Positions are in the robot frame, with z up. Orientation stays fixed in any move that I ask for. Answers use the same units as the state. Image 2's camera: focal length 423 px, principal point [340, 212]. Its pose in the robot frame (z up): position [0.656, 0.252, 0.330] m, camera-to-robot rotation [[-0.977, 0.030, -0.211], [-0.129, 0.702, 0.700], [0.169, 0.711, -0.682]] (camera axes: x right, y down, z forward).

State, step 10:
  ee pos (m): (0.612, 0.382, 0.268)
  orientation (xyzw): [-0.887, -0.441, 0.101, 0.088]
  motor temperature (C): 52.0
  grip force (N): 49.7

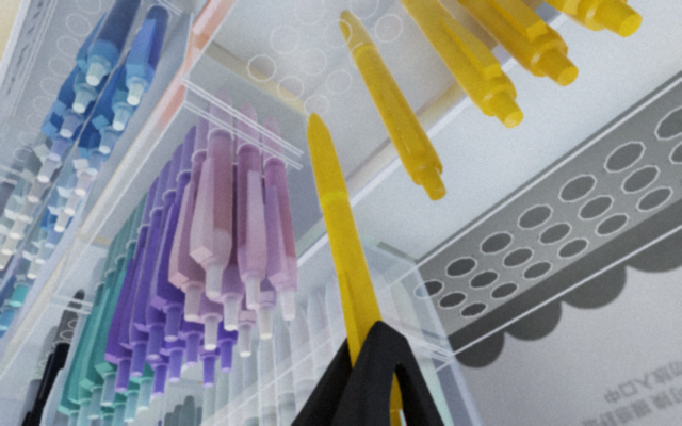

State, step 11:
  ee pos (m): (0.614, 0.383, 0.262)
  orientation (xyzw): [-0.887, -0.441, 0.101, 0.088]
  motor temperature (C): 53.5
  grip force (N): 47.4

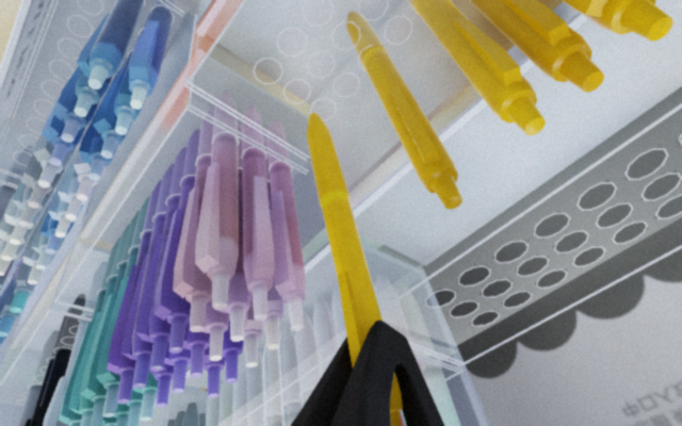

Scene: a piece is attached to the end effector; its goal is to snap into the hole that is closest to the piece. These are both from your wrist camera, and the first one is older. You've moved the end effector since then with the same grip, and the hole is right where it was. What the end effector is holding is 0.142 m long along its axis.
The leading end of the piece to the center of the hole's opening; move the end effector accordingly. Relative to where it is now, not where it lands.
(-0.005, 0.000, -0.004)

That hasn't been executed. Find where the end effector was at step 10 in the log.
(0.612, 0.382, 0.268)

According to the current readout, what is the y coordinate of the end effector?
0.383 m

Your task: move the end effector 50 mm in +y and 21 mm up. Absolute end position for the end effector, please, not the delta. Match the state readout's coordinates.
(0.614, 0.433, 0.283)
